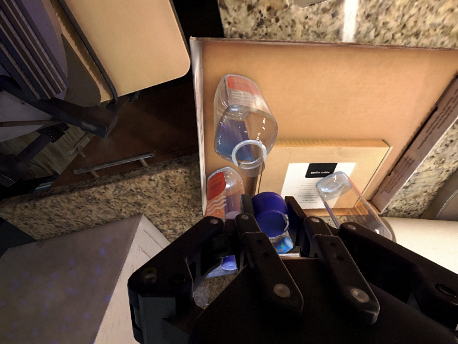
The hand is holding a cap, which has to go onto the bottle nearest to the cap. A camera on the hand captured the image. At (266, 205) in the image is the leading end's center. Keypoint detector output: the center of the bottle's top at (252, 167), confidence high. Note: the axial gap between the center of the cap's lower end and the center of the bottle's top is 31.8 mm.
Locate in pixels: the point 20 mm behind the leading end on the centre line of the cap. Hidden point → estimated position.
(270, 224)
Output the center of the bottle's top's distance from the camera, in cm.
18.2 cm
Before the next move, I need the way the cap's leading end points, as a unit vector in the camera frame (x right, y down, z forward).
[0.00, -0.52, 0.85]
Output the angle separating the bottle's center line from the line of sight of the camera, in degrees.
40°
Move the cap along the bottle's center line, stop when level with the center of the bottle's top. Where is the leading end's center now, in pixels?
(259, 179)
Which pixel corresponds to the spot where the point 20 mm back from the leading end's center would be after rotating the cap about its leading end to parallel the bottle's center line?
(271, 226)
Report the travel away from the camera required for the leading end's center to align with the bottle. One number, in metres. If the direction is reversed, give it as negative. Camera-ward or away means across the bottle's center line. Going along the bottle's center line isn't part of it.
-0.016
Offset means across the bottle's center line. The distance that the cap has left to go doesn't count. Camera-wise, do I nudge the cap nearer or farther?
nearer
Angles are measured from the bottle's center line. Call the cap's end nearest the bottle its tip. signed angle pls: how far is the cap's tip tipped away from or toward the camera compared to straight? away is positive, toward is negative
+9°
